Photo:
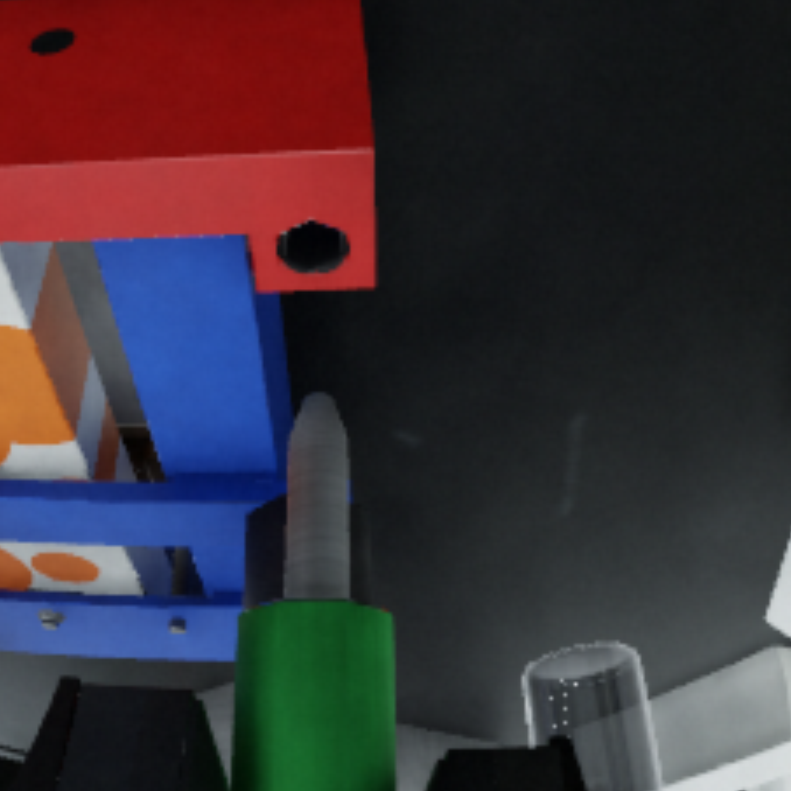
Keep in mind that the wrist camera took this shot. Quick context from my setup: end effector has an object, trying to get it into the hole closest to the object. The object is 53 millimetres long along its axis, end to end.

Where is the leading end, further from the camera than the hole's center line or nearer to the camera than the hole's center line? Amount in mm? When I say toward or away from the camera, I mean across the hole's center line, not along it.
nearer, 4.6 mm

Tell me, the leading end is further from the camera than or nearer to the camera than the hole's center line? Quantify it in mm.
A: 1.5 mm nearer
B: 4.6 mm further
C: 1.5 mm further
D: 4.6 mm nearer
D

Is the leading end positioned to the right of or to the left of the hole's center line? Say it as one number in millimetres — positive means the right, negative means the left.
0.5

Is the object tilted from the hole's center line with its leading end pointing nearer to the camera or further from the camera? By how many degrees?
nearer, 6.1°

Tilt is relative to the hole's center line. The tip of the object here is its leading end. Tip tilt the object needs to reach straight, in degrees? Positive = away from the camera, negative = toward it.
+6.1°
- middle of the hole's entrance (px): [312, 249]
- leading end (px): [318, 397]
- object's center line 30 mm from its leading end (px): [315, 677]
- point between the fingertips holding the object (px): [320, 760]
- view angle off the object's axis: 60.3°
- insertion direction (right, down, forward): [-0.02, -0.67, 0.75]
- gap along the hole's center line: 26.6 mm
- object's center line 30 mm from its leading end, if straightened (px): [323, 668]
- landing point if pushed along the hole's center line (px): [316, 223]
